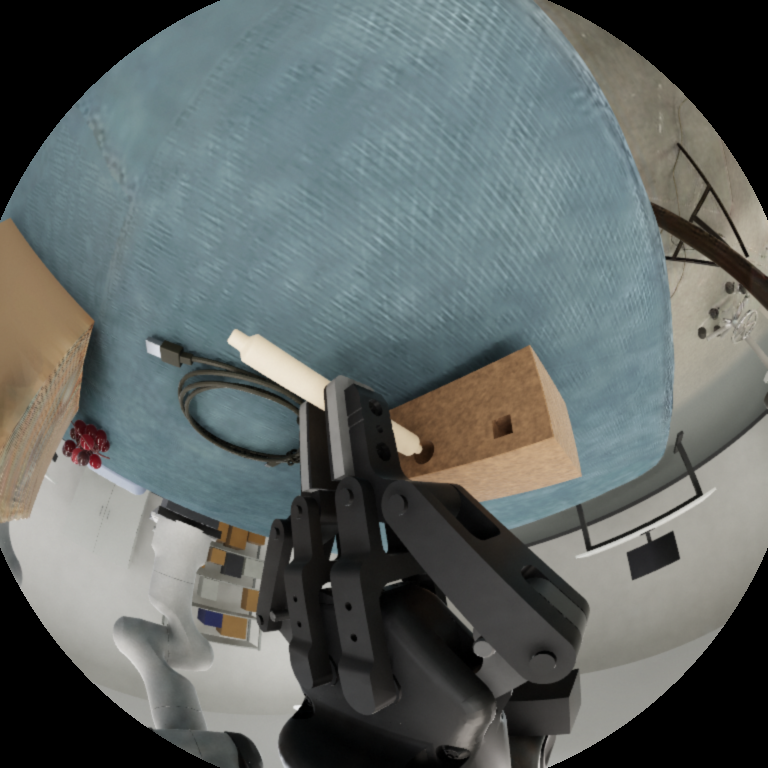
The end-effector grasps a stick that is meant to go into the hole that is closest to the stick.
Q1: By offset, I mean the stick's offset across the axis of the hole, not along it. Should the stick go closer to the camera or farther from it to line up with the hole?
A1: Closer

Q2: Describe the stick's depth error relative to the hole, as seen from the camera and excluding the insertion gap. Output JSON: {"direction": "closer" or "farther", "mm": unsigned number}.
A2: {"direction": "farther", "mm": 1.7}
